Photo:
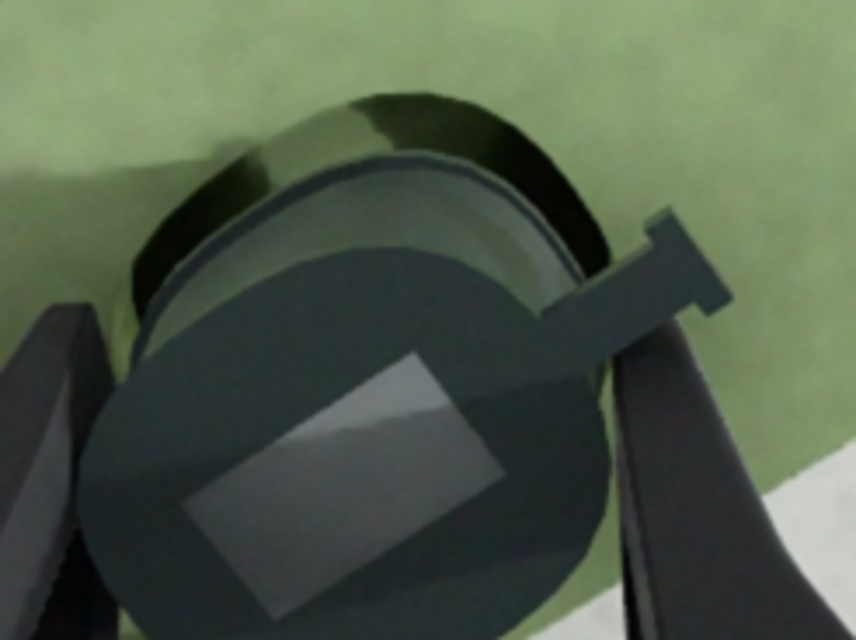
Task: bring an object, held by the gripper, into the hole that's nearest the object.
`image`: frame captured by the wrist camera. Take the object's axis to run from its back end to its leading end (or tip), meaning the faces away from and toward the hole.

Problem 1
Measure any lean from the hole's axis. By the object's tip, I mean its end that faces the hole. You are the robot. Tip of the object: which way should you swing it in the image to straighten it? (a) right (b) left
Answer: b
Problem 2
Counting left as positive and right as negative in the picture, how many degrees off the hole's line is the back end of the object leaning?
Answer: 3°
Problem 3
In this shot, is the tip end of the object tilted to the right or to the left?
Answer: It's tilted to the right.
